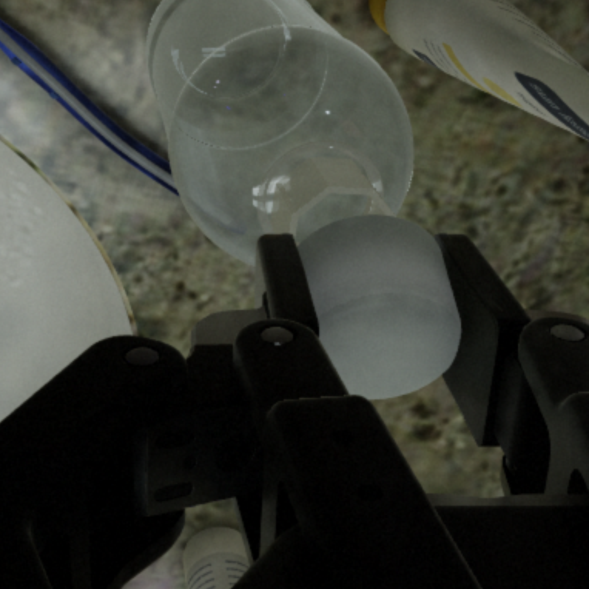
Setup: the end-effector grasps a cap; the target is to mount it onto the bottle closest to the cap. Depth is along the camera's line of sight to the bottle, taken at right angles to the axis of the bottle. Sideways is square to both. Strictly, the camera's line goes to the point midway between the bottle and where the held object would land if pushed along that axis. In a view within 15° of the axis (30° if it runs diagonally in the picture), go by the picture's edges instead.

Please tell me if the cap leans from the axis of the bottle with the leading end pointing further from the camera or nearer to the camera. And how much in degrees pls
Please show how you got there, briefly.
Leading end at [363, 271]
10 mm back along its center line: [371, 313]
If it were straight, that would be at [378, 299]
The difference has a component of 10.5 px further from the camera
At about 4.79 px/mm, that's 10.5 / 4.79 = 2.2 mm
Its rear end leans asin(2.2 / 10) = 13° that way, so its leading end points nearer to the camera
So: 13° nearer

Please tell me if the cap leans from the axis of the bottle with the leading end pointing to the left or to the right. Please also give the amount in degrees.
13° right

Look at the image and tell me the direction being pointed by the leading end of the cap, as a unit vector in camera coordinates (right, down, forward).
[-0.02, -0.64, 0.77]

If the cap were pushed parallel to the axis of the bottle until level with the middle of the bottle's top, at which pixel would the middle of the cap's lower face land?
[343, 236]
